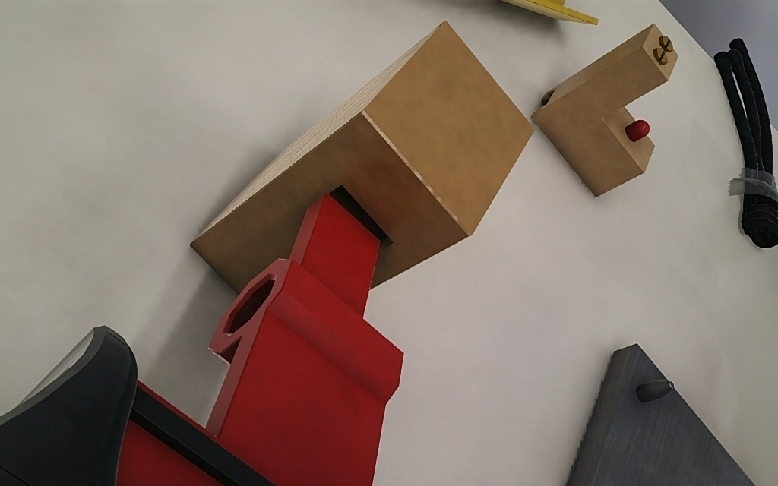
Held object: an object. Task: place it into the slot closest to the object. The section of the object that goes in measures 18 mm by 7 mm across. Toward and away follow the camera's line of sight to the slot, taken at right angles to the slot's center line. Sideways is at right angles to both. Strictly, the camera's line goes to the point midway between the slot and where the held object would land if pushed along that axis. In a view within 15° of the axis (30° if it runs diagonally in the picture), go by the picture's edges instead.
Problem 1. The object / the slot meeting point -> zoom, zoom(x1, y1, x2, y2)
zoom(160, 140, 500, 480)
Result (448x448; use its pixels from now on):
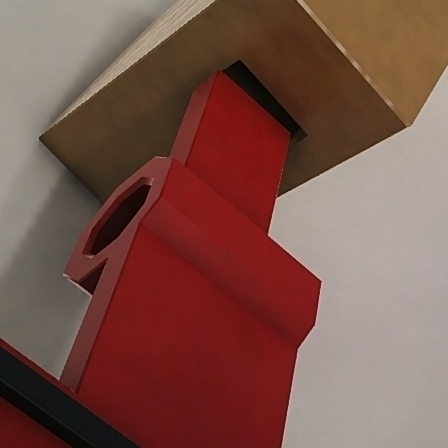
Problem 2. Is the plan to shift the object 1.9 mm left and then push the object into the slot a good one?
Not yet. That move goes the wrong way. Tilt the object's back end 12° left and 14° farther from the camera, pivoting on its leading end. Move the object 1.9 mm right. Then push it straight in.
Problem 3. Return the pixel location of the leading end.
(242, 111)
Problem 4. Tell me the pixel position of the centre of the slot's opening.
(260, 106)
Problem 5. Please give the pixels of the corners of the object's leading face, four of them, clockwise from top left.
(193, 90), (219, 68), (291, 132), (265, 153)
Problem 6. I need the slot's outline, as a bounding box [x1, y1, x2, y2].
[213, 59, 308, 151]
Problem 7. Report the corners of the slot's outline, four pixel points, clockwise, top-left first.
(213, 77), (239, 59), (308, 135), (281, 151)
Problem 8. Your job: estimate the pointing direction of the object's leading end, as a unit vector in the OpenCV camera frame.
[0.12, -0.56, 0.82]
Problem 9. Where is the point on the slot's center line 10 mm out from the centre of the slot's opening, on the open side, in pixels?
(236, 138)
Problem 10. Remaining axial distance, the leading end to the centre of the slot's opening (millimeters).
3.5 mm
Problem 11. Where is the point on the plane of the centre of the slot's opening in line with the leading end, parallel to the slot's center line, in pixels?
(251, 101)
